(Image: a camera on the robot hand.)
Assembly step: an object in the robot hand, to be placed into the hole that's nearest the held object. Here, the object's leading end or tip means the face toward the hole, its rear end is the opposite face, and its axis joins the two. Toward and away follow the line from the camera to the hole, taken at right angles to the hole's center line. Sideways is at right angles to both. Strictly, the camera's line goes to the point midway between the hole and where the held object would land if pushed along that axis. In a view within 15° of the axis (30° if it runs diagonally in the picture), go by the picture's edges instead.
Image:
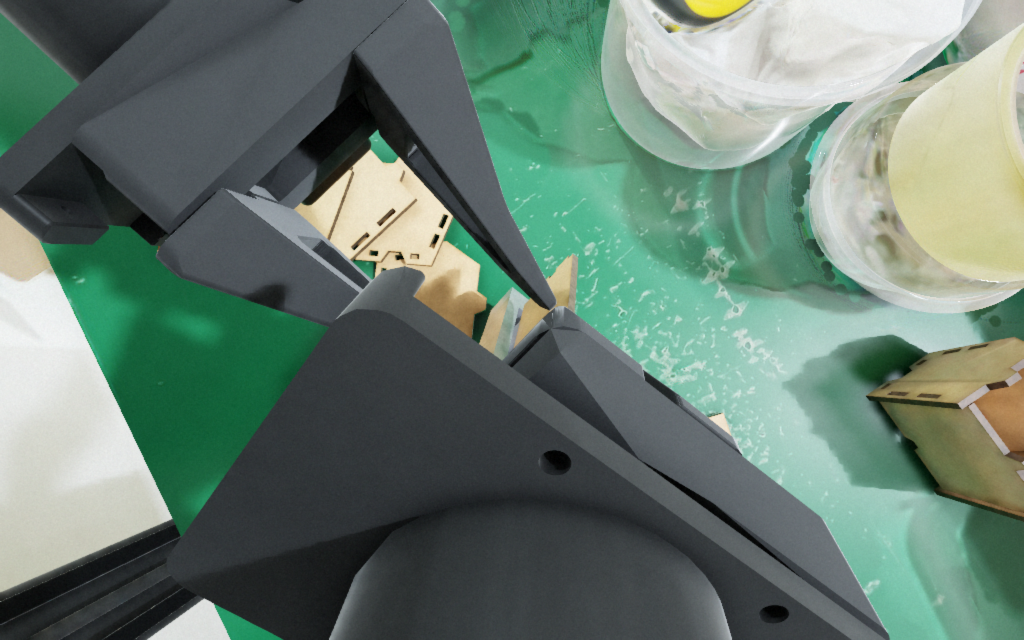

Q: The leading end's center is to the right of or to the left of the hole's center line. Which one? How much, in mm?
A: 0.0 mm
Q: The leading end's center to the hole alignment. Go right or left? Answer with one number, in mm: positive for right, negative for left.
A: 0.0
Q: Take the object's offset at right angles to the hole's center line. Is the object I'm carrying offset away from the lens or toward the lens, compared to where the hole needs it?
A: It's offset toward the lens.
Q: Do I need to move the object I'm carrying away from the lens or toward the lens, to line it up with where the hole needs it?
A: I need to move it away from the lens.
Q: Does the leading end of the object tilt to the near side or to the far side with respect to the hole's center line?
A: Far side
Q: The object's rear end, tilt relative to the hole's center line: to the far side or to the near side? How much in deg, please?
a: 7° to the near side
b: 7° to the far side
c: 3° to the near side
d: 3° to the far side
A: c
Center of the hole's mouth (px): (515, 344)
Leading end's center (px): (518, 340)
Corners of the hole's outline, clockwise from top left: (518, 307), (527, 313), (511, 392), (500, 384)
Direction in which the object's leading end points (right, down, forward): [-0.61, 0.64, 0.48]
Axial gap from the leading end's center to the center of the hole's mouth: 5.6 mm
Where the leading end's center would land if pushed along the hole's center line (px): (509, 350)
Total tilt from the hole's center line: 3°
